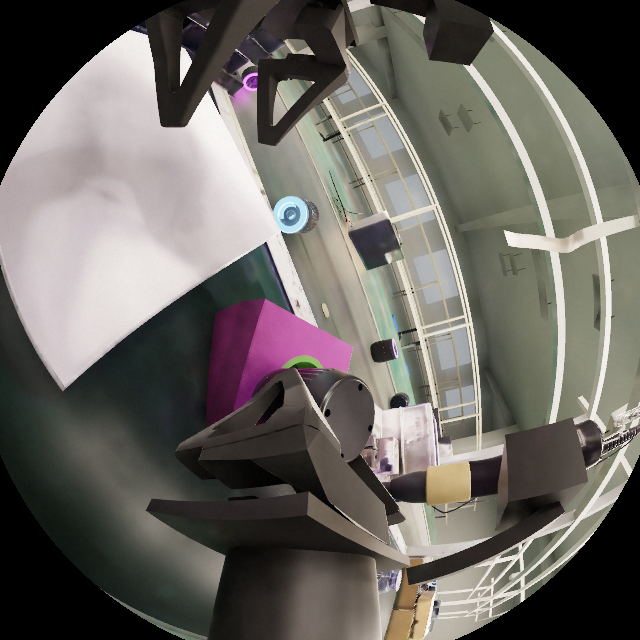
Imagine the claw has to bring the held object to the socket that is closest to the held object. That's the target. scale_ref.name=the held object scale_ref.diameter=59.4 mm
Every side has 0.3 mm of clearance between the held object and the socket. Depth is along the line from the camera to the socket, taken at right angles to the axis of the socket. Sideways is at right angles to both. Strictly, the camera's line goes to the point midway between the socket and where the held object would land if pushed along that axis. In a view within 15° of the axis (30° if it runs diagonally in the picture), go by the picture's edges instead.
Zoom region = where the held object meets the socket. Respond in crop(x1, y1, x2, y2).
crop(150, 290, 370, 510)
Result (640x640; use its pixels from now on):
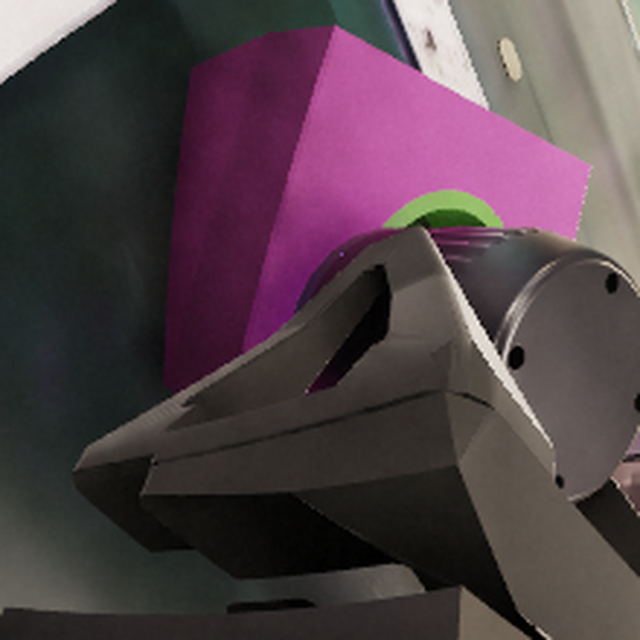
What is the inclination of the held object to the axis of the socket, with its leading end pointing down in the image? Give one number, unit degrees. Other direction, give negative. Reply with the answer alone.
+4
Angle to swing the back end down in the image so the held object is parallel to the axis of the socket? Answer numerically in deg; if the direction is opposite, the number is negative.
+4
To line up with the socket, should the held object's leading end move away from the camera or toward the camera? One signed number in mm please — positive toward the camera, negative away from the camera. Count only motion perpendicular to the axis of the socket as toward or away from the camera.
-26.3
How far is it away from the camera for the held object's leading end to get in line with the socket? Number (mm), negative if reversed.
+26.3
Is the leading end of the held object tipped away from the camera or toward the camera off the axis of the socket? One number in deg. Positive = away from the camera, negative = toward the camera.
+8
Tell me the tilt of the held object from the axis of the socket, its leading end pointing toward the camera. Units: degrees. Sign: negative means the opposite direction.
-8
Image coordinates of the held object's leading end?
(386,338)
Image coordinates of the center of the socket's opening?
(440,309)
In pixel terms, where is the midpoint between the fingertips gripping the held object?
(471,336)
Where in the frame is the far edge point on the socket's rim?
(499,330)
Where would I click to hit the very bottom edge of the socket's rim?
(408,405)
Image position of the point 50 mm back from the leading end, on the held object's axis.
(530,372)
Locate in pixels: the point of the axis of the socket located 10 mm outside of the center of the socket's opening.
(466,317)
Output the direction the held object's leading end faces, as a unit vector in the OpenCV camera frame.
[-0.70, 0.13, 0.71]
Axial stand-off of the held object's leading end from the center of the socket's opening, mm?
9.3 mm
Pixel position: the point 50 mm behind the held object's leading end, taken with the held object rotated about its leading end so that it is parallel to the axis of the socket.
(545,395)
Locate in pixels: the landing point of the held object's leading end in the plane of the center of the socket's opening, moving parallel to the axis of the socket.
(362,329)
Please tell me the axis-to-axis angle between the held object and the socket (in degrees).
9 degrees
